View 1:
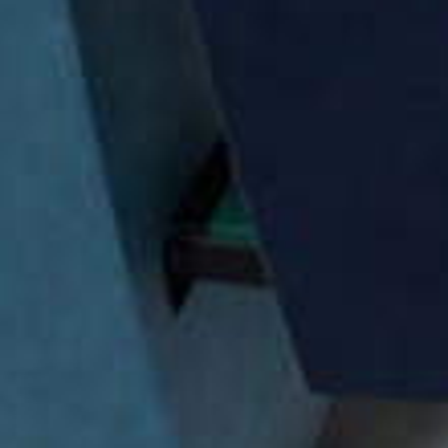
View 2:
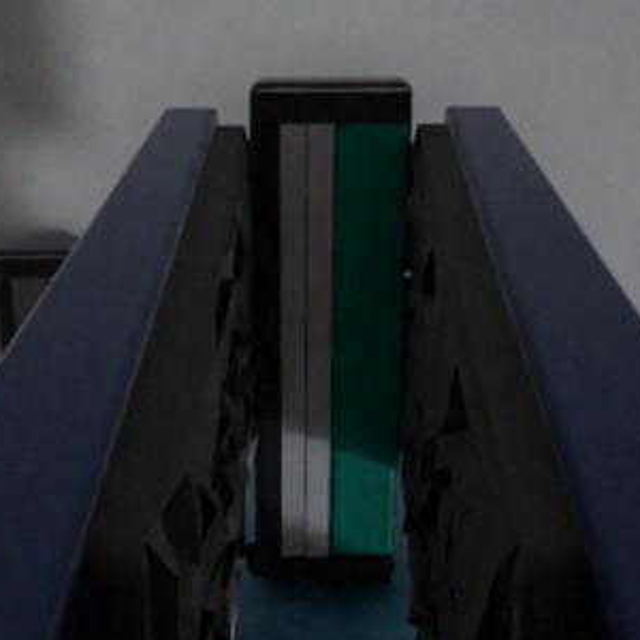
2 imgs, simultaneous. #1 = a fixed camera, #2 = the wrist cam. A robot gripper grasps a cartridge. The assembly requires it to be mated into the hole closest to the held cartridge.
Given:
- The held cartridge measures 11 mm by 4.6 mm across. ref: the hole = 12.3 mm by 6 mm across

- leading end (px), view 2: (324,570)
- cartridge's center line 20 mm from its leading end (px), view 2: (327,335)
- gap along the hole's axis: 0 mm

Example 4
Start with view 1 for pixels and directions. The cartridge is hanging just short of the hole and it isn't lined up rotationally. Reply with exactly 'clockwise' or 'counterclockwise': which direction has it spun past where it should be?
clockwise

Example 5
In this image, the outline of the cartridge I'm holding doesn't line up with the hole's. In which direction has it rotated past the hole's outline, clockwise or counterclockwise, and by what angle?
Clockwise, 2°.

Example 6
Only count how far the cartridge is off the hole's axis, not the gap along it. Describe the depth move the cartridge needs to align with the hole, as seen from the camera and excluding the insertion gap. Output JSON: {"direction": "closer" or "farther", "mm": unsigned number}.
{"direction": "farther", "mm": 2}

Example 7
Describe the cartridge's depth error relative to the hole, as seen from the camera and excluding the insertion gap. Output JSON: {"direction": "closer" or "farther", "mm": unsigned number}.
{"direction": "closer", "mm": 2}
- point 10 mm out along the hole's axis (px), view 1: (353,246)
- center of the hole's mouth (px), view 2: (320,559)
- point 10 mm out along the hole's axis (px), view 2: (322,447)
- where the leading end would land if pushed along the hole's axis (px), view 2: (324,573)

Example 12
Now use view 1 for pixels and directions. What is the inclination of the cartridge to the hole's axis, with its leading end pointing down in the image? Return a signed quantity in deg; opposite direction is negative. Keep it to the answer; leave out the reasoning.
2
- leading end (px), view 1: (199,198)
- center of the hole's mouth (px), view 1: (201,223)

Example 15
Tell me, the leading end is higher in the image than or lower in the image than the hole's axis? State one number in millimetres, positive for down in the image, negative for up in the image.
-2

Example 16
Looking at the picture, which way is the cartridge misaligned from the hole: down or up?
Up

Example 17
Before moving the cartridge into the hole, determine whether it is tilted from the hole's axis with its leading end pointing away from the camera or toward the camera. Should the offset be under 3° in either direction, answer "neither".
neither
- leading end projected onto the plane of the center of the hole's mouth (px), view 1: (195,197)

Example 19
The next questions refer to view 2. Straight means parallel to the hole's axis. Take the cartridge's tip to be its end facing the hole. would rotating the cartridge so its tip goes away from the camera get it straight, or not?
no
